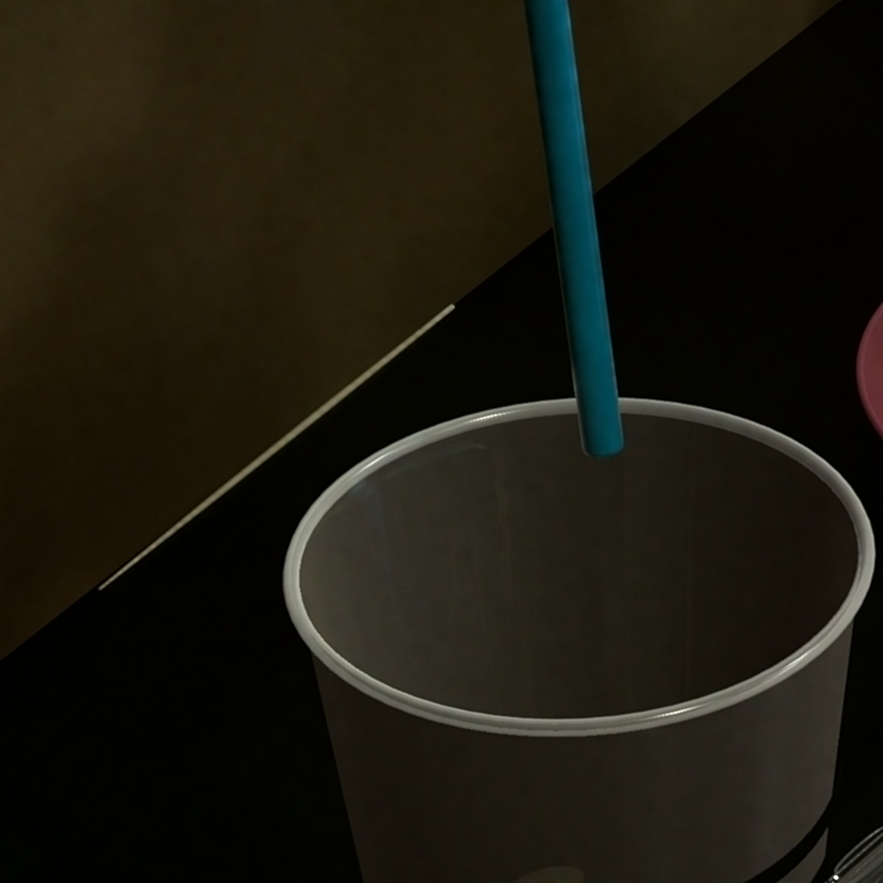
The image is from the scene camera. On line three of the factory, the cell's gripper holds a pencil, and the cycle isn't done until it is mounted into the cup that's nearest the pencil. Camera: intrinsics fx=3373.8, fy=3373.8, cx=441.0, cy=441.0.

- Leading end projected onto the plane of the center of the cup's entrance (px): [609, 540]
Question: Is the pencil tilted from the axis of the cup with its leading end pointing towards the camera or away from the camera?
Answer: Towards
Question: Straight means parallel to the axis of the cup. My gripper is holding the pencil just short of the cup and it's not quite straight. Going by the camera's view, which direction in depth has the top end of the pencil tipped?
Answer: Away from the camera
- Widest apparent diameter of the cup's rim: 562 px
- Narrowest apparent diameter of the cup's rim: 311 px
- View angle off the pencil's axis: 64 degrees
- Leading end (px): [603, 451]
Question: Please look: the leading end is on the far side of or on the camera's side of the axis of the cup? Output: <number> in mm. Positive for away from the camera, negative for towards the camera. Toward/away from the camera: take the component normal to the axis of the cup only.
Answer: +2.0
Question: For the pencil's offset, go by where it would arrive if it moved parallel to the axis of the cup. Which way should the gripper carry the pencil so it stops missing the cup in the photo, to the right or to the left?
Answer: It should carry it to the left.
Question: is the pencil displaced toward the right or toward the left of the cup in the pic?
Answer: toward the right
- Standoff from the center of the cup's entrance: 17.5 mm
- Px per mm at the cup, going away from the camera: 3.3
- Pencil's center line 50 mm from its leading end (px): [566, 166]
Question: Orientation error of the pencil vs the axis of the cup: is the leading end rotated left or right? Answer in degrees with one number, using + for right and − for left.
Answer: +4
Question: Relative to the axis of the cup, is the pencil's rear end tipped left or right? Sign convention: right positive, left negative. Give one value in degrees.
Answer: -4
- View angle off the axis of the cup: 57 degrees
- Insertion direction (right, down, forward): [0.08, 0.85, 0.52]
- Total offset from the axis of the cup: 5.7 mm
